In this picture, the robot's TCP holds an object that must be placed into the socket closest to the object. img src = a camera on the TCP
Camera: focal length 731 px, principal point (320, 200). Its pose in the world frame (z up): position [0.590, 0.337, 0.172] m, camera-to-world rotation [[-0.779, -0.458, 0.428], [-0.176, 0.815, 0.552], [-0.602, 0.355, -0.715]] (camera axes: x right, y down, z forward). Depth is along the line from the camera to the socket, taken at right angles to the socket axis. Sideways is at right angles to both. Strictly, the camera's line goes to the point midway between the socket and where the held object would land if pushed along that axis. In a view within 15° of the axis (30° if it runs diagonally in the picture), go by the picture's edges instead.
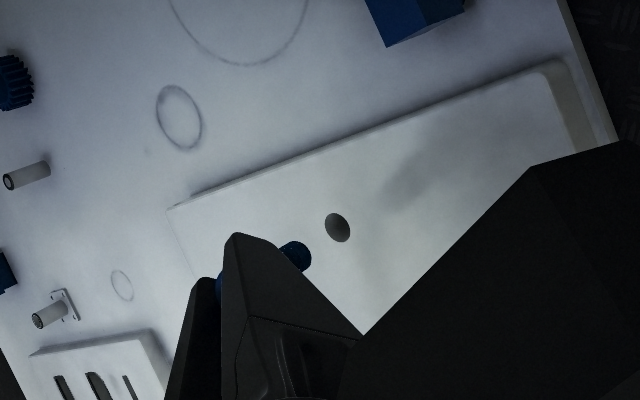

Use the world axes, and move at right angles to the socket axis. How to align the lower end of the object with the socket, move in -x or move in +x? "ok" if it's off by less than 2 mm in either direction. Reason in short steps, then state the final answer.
Move down in the image ≈ -0.5 mm, along [-0.83, 0.56, 0.00]
Move away from the camera ≈ 9.8 mm, along [0.56, 0.83, 0.00]
x: -0.5 × -0.83 + 9.8 × 0.56 = 5.9 mm
Answer: +x

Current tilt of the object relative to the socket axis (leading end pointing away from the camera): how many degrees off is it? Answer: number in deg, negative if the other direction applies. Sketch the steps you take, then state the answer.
If it were straight, the object would be seen about 48° from end-on
It's seen about 34° from end-on
Its rear end leans 48 - 34 = 14° toward the camera, so its leading end points away from the camera
Answer: 14

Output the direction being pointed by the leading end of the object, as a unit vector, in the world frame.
[0.13, 0.21, -0.97]

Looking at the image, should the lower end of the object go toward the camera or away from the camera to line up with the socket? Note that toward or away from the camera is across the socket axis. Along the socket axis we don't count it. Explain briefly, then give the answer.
Leading end at (297, 255), socket at (337, 227)
Gap along the axis ≈ 27.7 mm
Pushed straight in, it lands at (358, 215)
Its miss has a component of 24.9 px toward the camera
Scale that way ≈ 2.54 px/mm
Offset = 24.9 / 2.54 = 9.8 mm
Answer: Away

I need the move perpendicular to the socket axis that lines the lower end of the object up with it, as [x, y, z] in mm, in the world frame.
[5.9, 7.8, 0.0]

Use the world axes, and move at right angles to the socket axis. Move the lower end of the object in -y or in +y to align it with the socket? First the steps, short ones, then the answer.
Move down in the image ≈ -0.5 mm, along [-0.83, 0.56, 0.00]
Move away from the camera ≈ 9.8 mm, along [0.56, 0.83, 0.00]
y: -0.5 × 0.56 + 9.8 × 0.83 = 7.9 mm
Answer: +y
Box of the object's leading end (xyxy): [283, 240, 311, 271]
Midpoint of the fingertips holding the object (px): (234, 265)
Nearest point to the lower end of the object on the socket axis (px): (275, 268)
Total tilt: 14 deg
